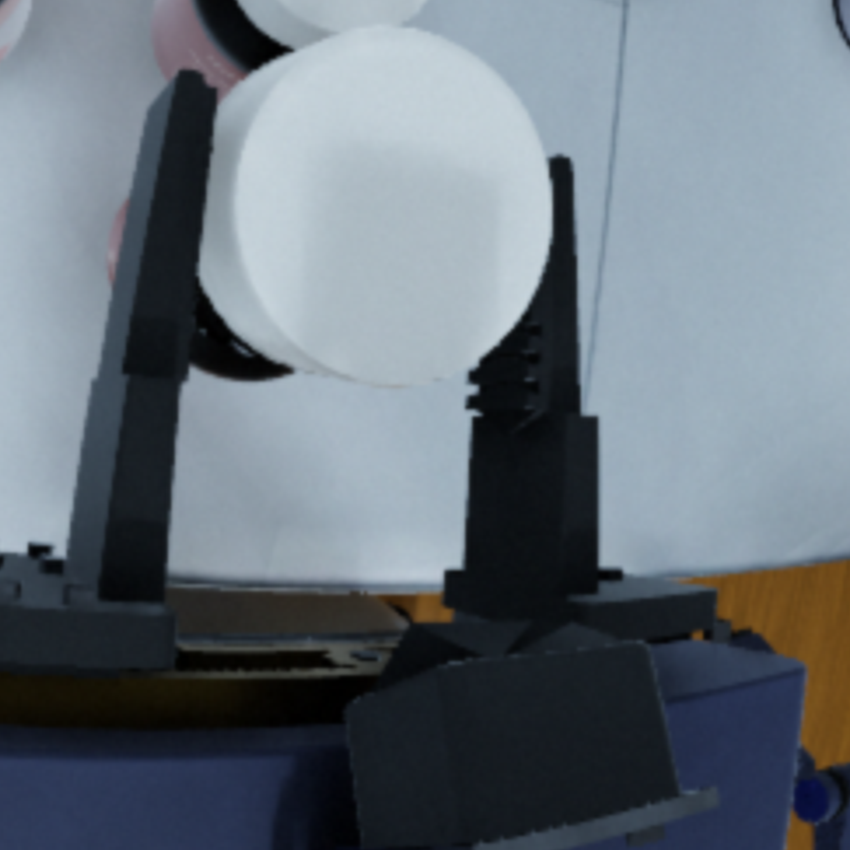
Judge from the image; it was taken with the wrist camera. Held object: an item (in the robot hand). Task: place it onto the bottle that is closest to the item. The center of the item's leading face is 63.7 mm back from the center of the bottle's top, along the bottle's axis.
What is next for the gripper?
Swing the item's rear end 5° to the left, pivoting on its leading end. Shift the item 9.4 mm to the right and 8.6 mm toward the bottom of the picture. Then guide it straight on.
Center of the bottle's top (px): (288, 263)
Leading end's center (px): (346, 210)
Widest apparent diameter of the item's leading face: 329 px
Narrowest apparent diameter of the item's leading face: 299 px
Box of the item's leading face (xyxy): [185, 47, 486, 375]
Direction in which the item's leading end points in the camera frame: [-0.44, 0.06, 0.90]
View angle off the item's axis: 24°
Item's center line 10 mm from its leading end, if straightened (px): (370, 207)
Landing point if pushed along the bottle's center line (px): (245, 222)
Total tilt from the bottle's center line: 5°
